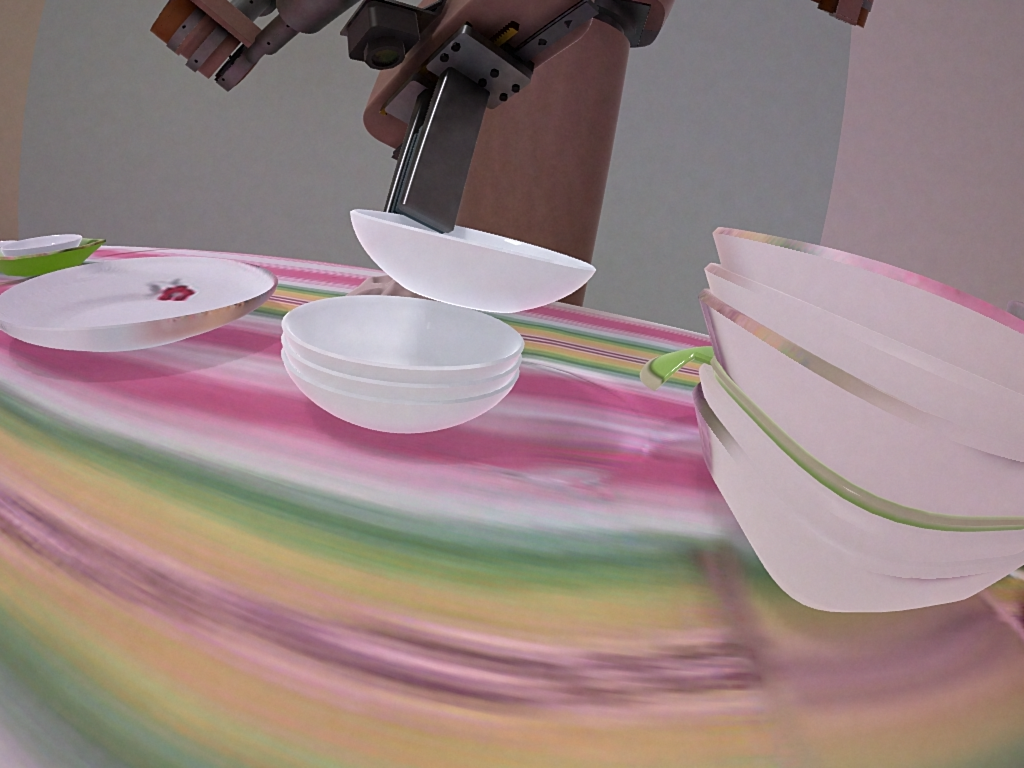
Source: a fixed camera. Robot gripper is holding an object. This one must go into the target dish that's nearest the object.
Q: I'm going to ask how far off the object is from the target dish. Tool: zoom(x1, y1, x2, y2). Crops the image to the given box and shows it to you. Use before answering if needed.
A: zoom(150, 50, 770, 670)
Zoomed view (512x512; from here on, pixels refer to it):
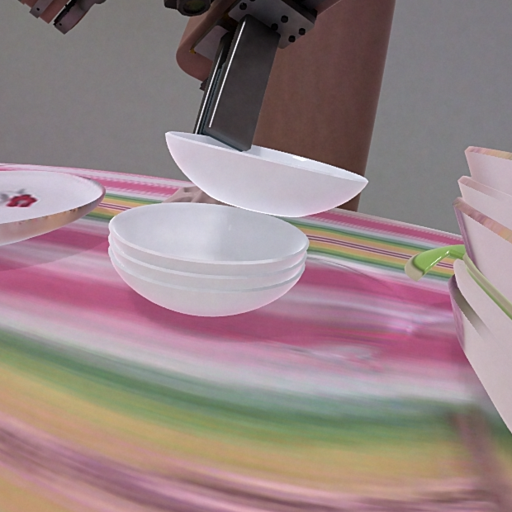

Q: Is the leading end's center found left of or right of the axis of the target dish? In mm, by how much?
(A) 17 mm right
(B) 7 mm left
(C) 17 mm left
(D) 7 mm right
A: A

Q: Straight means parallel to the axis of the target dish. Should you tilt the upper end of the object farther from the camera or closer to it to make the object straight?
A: closer

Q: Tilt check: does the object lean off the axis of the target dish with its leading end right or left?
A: Left

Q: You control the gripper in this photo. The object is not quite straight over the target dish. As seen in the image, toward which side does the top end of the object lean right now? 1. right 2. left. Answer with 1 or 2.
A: 1

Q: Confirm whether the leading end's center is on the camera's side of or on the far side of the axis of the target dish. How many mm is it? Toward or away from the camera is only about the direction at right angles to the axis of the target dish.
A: Far side, 2 mm

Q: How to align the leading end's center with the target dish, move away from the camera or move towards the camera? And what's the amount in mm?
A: Towards, 2 mm

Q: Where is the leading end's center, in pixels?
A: [256, 201]

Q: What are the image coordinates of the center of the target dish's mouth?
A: [209, 226]

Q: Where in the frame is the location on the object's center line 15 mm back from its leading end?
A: [265, 164]

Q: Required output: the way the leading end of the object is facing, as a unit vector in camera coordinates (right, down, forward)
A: [-0.25, 0.91, 0.32]

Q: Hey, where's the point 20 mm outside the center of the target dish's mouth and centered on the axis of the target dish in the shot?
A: [215, 175]

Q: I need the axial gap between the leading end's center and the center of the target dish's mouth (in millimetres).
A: 12 mm

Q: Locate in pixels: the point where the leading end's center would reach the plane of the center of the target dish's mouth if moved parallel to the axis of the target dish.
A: [252, 230]

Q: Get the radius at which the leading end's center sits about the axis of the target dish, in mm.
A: 17 mm
